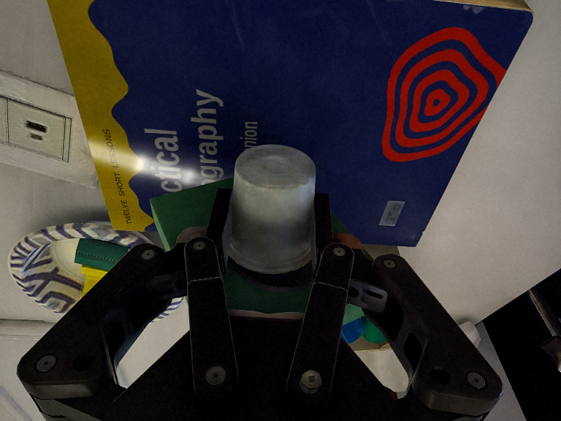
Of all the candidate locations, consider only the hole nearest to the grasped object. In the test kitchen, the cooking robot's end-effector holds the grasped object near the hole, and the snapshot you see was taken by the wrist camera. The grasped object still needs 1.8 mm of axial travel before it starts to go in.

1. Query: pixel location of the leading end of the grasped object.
(270, 237)
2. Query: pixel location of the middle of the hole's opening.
(282, 246)
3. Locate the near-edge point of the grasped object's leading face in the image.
(266, 274)
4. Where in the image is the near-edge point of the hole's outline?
(279, 286)
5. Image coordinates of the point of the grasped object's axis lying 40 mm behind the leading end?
(275, 174)
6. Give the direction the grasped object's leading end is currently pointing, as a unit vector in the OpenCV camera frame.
[-0.07, 0.76, 0.64]
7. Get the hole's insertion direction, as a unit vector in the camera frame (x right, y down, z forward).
[-0.06, 0.73, 0.68]
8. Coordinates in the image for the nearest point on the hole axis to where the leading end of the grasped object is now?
(282, 243)
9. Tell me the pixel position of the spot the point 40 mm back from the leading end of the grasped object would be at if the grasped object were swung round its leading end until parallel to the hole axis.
(274, 176)
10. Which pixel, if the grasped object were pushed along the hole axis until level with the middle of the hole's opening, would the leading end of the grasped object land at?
(270, 239)
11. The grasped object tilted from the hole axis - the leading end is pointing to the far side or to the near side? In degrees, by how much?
near side, 3 degrees
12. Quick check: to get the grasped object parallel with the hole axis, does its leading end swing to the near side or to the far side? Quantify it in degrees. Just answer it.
far side, 3 degrees
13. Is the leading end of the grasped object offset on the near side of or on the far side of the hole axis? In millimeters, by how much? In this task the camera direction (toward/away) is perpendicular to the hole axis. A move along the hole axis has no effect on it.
far side, 4.0 mm
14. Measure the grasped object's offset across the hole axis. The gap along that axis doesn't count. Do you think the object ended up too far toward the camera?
No
